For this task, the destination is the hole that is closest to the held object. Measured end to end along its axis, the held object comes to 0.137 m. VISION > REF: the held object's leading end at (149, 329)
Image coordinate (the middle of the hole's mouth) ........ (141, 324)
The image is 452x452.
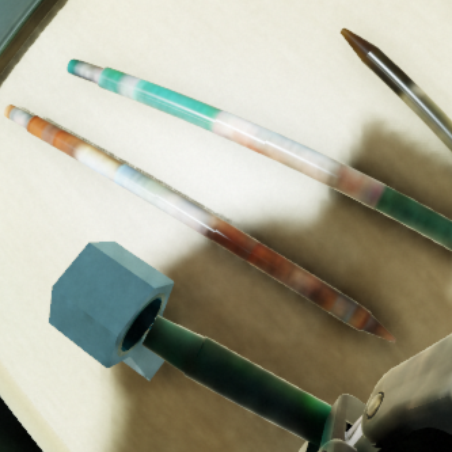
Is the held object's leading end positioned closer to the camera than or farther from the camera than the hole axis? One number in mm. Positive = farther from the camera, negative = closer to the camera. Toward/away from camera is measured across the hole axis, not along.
2.1
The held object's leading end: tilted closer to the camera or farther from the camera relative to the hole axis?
Closer
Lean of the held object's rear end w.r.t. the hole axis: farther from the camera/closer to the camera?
Farther
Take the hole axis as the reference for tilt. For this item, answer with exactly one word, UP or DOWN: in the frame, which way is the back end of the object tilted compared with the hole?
UP
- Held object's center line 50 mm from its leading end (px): (308, 418)
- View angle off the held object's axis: 90 degrees
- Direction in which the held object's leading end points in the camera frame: [-0.87, -0.50, -0.02]
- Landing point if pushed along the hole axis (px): (143, 325)
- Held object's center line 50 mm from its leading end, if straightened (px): (308, 439)
